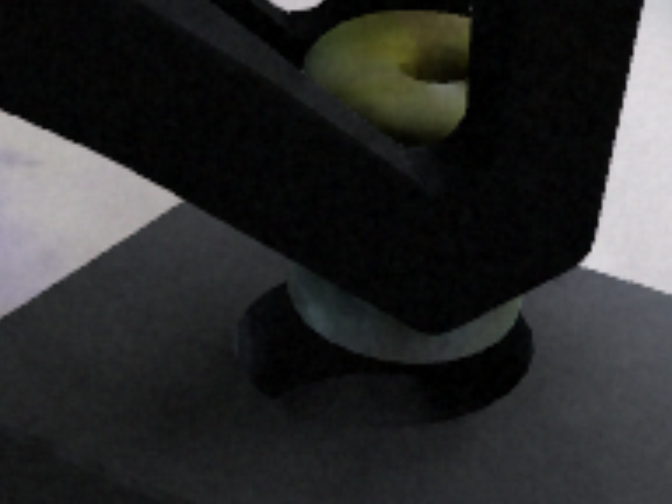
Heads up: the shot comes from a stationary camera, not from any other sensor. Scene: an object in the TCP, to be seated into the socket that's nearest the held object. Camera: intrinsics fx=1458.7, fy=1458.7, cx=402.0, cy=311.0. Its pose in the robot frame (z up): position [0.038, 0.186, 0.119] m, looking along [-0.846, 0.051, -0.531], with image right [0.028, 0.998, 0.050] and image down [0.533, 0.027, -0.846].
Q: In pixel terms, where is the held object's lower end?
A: (404, 288)

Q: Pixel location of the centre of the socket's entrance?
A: (384, 338)

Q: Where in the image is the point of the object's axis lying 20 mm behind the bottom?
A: (438, 75)

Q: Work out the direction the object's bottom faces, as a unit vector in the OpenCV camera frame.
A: [-0.13, 0.79, 0.59]

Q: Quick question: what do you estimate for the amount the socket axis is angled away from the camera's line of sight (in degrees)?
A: 57 deg

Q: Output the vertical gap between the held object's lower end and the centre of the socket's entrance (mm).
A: 6 mm

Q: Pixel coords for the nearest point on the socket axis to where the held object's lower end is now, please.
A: (387, 283)

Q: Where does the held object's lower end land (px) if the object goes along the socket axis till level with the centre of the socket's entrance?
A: (401, 343)

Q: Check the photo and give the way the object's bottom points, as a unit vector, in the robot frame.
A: [-0.08, -0.08, -0.99]

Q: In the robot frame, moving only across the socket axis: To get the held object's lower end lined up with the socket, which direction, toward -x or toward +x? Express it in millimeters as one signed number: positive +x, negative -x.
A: -1

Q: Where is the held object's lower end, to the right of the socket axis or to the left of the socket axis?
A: right

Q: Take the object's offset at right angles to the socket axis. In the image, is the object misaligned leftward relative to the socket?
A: No

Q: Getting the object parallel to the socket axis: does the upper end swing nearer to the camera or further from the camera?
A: further

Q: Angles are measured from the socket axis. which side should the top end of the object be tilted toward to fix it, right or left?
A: left

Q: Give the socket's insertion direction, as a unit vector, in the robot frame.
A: [0.00, 0.00, -1.00]

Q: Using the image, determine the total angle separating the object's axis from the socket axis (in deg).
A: 6 deg
